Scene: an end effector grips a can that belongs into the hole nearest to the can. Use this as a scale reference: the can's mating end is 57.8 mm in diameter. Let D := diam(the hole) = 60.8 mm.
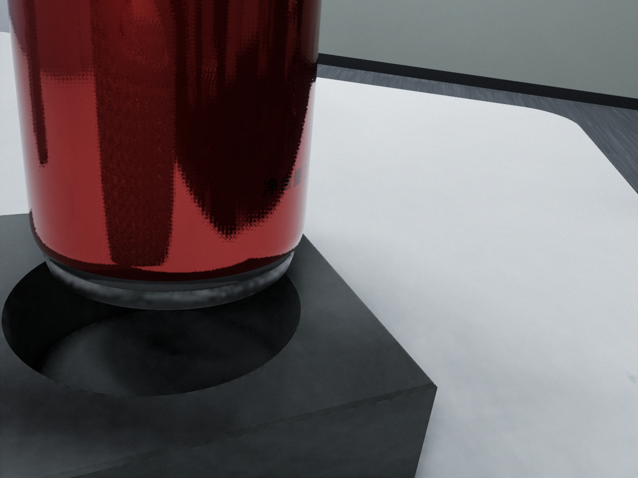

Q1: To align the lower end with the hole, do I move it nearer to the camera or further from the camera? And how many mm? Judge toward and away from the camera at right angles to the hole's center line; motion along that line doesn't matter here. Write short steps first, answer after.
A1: Lower end at [174, 254], hole at [159, 298]
Gap along the axis ≈ 5.0 mm
Pushed straight in, it lands at [174, 273]
Its miss has a component of 24.7 px further from the camera
Scale that way ≈ 2.4 px/mm
Offset = 24.7 / 2.4 = 10.3 mm
=> Nearer, 10.3 mm
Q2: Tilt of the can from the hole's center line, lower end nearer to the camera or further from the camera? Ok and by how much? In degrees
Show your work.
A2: Lower end at [174, 254]
30 mm back along its center line: [173, 122]
If it were straight, that would be at [174, 126]
The difference has a component of 3.8 px further from the camera
At about 1.51 px/mm, that's 3.8 / 1.51 = 2.5 mm
Its back end leans asin(2.5 / 30) = 5° that way, so its lower end points nearer to the camera
=> Nearer, 5 deg
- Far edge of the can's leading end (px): [173, 212]
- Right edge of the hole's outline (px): [298, 294]
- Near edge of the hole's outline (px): [158, 396]
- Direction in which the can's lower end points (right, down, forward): [-0.08, 0.92, 0.38]
